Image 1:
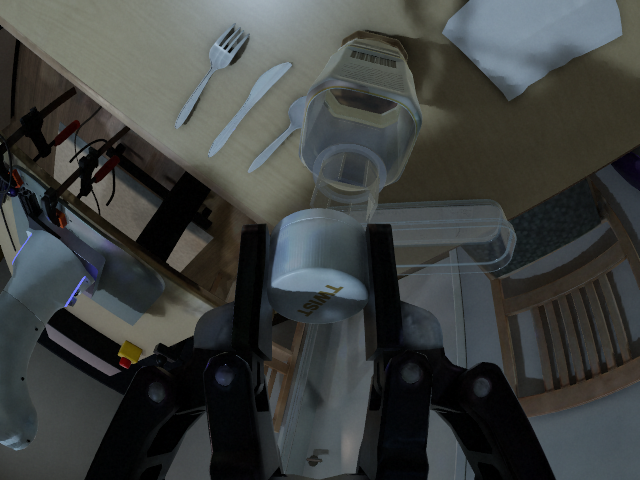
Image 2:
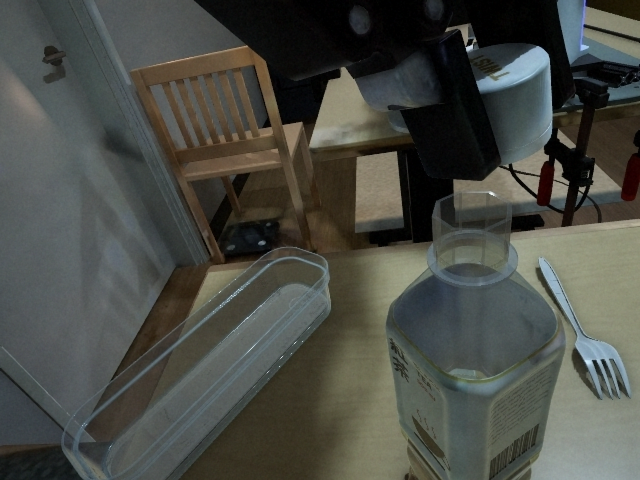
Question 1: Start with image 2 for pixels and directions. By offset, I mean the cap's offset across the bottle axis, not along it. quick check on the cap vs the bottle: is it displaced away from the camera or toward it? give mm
away from the camera, 2.3 mm
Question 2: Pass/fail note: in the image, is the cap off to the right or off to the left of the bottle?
Off to the right
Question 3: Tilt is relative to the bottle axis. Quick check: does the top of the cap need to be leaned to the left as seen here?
No.
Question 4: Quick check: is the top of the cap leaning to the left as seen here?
Yes.
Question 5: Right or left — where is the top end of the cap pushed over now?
It is pushed over to the left.
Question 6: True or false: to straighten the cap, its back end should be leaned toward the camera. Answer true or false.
false
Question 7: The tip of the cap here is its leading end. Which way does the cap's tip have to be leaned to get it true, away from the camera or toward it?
Toward
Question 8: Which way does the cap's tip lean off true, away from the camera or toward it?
Away
